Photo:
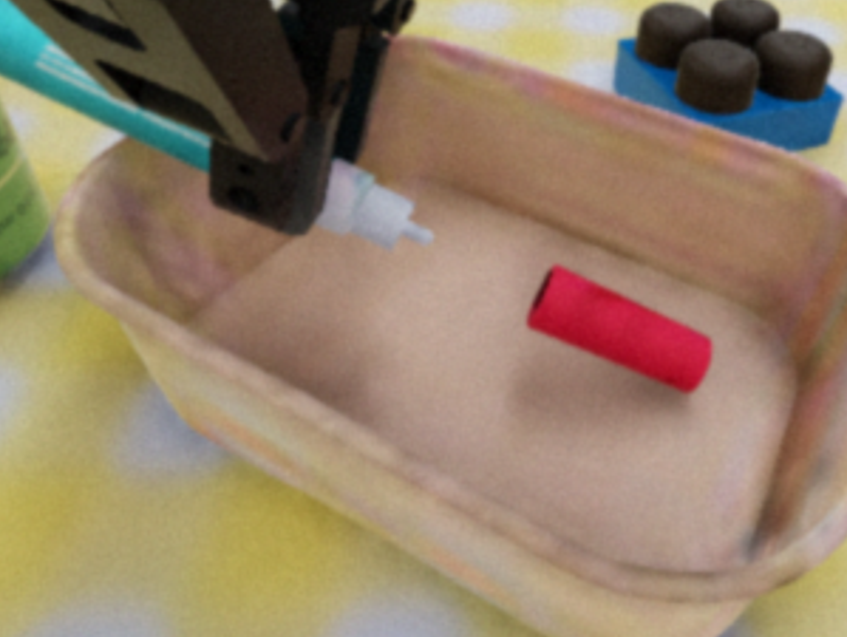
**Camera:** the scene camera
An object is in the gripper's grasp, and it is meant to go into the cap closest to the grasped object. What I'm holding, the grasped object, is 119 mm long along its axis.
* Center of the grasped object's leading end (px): (432, 241)
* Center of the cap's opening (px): (540, 295)
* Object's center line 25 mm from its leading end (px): (332, 192)
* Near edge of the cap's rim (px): (544, 296)
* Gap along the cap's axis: 28 mm
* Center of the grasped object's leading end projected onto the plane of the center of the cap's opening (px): (543, 291)
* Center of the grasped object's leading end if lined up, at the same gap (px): (431, 245)
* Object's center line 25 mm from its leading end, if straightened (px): (331, 194)
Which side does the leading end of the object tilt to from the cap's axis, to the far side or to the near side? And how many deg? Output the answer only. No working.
Far side, 2°
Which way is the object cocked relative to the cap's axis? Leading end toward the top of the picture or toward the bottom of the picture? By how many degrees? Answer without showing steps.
Down, 1°
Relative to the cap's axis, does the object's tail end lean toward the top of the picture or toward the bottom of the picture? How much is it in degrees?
Up, 1°
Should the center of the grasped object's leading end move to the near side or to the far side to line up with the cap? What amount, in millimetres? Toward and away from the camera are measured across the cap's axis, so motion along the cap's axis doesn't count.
Can't tell exactly from this view: somewhere between 2 mm to the near side and 19 mm to the far side. I'd look again from closer, or from another side.
